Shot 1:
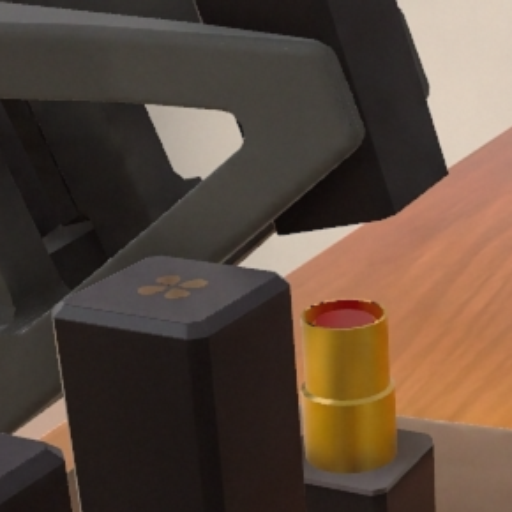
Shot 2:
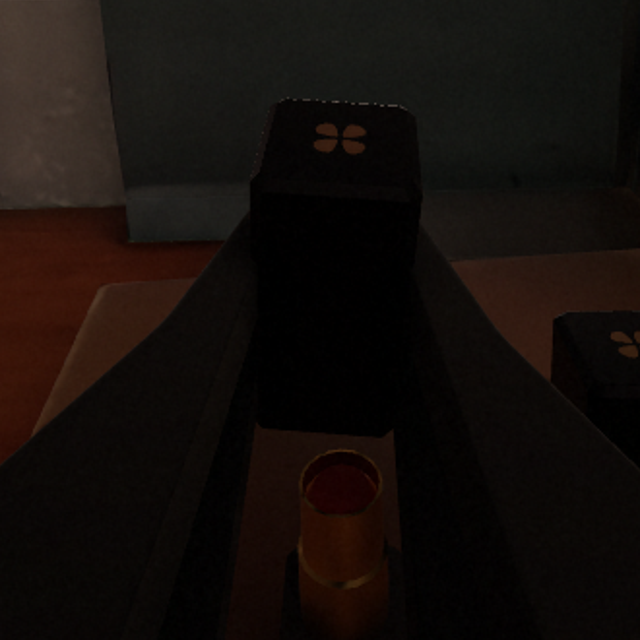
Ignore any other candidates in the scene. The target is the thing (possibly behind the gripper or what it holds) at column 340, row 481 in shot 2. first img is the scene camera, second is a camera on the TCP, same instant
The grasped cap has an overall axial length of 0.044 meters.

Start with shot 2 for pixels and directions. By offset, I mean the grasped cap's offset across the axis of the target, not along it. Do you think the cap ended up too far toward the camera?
No

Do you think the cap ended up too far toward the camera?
No

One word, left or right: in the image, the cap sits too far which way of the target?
left

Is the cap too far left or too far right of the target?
left

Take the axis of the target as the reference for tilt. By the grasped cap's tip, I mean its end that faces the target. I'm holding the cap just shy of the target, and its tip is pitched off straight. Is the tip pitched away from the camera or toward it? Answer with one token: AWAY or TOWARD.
AWAY

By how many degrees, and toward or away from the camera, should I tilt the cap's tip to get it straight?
15 degrees, toward the camera.

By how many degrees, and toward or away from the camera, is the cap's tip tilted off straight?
15 degrees, away from the camera.

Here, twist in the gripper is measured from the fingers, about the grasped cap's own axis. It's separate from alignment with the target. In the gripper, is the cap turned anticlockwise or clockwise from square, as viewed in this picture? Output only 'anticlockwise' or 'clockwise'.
clockwise

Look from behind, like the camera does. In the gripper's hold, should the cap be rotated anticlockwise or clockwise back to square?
It should be rotated anticlockwise by 2 degrees.

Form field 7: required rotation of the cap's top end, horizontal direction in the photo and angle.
Left, 4°
